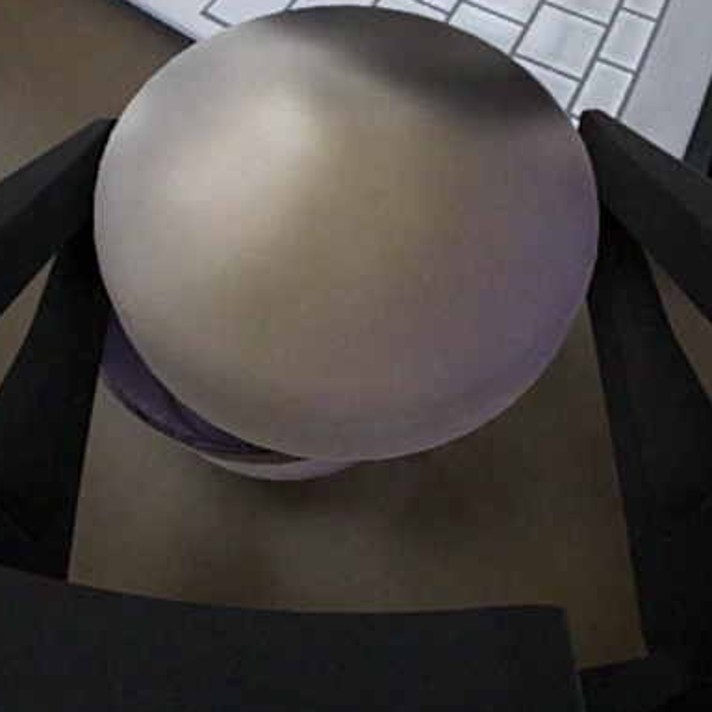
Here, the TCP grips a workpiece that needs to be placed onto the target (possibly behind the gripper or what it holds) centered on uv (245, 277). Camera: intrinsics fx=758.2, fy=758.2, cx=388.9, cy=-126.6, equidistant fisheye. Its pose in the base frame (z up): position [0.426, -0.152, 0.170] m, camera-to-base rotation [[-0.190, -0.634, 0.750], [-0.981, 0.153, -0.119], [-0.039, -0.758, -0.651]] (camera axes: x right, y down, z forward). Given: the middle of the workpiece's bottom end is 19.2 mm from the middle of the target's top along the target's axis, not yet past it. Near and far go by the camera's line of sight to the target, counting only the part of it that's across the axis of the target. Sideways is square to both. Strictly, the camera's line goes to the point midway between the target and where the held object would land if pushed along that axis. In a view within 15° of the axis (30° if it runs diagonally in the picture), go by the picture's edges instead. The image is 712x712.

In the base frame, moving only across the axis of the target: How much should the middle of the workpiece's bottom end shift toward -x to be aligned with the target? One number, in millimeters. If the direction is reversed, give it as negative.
-2.5
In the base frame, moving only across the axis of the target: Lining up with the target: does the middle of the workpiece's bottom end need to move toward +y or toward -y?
+y
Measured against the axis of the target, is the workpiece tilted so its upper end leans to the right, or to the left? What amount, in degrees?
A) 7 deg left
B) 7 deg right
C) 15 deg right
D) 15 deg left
B
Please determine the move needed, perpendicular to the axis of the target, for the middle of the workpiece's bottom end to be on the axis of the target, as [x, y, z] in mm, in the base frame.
[2.5, 19.0, 0.0]
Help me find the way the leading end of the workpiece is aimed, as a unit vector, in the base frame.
[-0.09, 0.10, -0.99]
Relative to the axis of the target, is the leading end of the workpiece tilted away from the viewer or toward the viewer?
Toward
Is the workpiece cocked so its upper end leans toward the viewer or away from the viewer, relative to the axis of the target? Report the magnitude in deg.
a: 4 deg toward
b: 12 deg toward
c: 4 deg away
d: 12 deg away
c
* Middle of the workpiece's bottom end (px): [346, 233]
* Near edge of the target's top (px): [316, 443]
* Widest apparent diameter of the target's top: 355 px
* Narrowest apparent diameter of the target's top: 324 px
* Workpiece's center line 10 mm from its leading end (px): [346, 200]
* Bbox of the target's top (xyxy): [76, 126, 428, 452]
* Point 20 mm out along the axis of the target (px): [218, 234]
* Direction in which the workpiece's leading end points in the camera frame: [-0.04, 0.82, 0.57]
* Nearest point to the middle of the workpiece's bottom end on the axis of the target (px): [220, 236]
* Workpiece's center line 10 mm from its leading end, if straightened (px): [340, 206]
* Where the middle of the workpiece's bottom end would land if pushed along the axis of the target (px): [356, 274]
